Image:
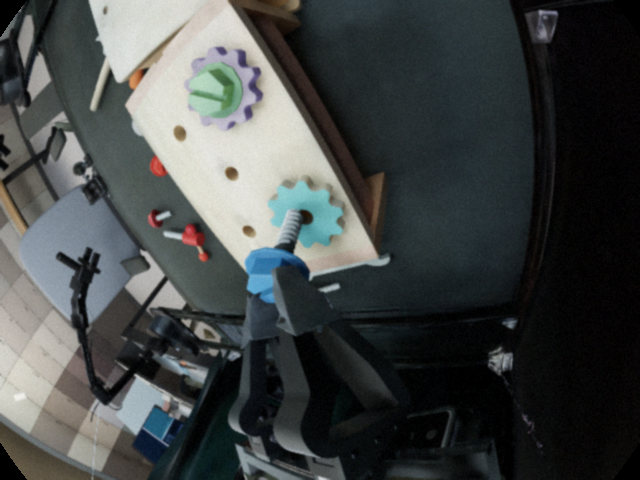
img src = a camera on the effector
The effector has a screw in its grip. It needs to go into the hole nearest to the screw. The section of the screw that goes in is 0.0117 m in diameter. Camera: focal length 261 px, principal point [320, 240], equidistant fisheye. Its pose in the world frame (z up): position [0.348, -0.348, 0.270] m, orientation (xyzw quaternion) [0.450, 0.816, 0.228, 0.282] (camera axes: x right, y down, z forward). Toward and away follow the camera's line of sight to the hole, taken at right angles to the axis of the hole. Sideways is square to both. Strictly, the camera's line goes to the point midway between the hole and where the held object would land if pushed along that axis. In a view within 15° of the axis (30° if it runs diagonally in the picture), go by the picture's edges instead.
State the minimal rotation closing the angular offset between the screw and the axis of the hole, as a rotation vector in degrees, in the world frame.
[8, -1, 0]
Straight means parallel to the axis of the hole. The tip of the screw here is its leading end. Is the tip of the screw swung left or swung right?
It's swung left.
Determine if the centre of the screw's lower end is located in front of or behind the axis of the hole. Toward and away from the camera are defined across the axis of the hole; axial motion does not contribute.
in front
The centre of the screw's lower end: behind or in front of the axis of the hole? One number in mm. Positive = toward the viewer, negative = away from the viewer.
1.4
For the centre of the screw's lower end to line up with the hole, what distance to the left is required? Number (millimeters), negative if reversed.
-6.5
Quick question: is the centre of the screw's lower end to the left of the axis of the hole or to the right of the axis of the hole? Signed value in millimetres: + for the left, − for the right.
6.5
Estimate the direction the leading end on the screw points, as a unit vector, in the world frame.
[-0.02, -0.14, -0.99]
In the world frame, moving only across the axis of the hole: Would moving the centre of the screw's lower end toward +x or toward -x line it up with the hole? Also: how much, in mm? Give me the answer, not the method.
+x, 1.4 mm
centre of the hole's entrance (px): [304, 217]
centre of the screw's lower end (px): [294, 214]
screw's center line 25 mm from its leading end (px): [285, 242]
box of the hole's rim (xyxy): [295, 209, 313, 224]
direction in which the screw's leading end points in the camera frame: [0.14, -0.70, 0.70]
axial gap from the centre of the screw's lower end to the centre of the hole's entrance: 4.3 mm
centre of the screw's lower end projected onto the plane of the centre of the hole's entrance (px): [296, 211]
